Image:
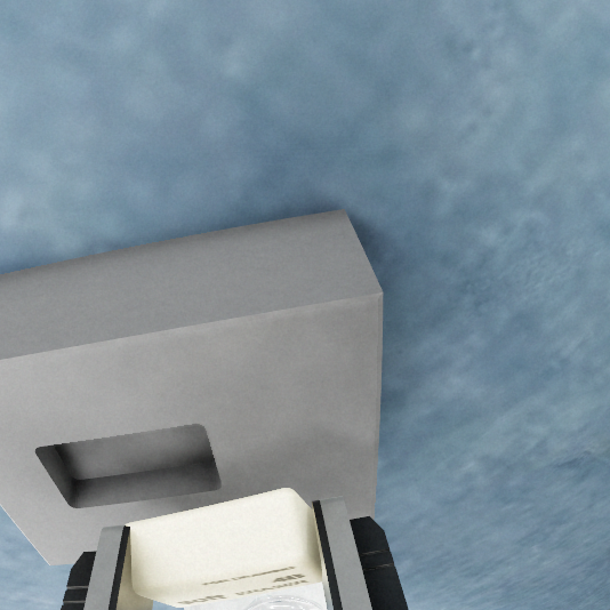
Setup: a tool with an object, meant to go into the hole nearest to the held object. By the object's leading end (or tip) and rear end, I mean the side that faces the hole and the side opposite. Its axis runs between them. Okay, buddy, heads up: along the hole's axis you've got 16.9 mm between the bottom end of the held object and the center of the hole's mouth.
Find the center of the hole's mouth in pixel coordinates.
(131, 470)

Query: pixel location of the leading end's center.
(224, 520)

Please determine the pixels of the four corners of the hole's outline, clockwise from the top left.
(31, 447), (203, 422), (223, 489), (71, 509)

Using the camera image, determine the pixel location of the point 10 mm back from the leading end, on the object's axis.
(228, 562)

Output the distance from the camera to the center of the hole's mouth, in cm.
15.1 cm

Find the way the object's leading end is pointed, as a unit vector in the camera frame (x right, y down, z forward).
[-0.09, -0.81, 0.59]

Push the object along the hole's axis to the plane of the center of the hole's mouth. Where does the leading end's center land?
(219, 461)

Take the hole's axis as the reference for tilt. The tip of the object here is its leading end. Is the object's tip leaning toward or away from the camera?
It's leaning toward the camera.

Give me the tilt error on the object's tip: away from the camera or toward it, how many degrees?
Toward the camera, 12°

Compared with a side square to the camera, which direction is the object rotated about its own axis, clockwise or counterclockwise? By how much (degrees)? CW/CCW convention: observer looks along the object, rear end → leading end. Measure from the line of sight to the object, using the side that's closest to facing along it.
21° counterclockwise

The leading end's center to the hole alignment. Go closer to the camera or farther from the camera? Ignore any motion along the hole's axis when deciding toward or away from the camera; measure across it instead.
Farther

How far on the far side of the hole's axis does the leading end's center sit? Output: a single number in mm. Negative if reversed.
-2.9

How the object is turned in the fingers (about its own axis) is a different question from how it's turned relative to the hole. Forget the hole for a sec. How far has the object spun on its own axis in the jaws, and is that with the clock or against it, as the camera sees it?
14 degrees against the clock

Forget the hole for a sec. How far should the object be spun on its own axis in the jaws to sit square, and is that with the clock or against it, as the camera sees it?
14 degrees with the clock

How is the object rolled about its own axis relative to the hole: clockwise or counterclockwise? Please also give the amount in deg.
14° counterclockwise

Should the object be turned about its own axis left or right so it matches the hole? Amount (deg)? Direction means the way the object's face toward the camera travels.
14° right
